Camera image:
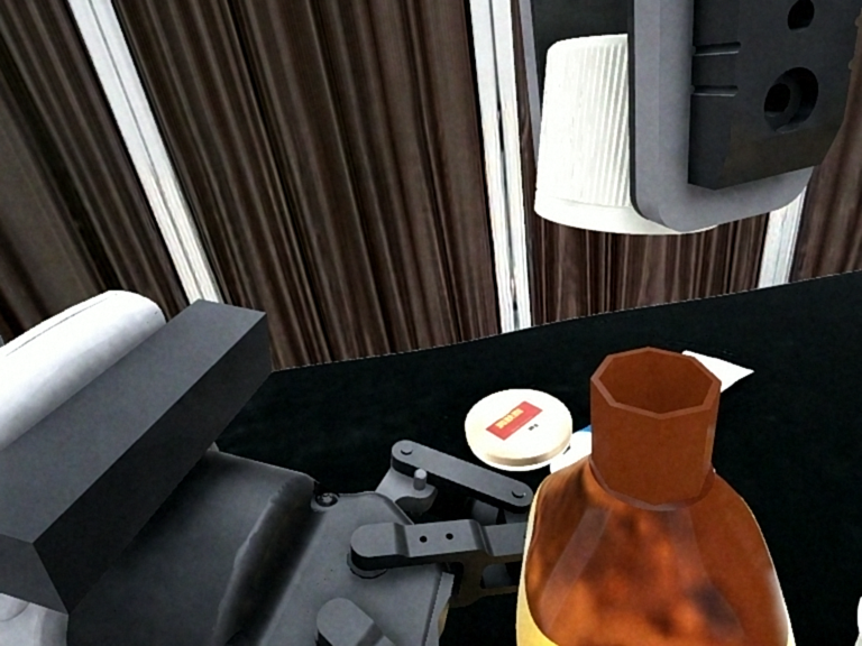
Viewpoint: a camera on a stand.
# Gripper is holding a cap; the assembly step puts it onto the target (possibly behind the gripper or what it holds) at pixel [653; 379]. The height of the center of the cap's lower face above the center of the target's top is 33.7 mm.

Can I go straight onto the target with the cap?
No. Swing the cap's tail end 7° left and 8° closer to the camera, pivoting on its lower end. Shift the cap 6.2 mm right. Then push it straight on.
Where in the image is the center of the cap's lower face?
(622, 213)
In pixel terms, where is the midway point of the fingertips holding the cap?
(646, 150)
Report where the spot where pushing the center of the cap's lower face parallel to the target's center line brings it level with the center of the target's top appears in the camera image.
(619, 377)
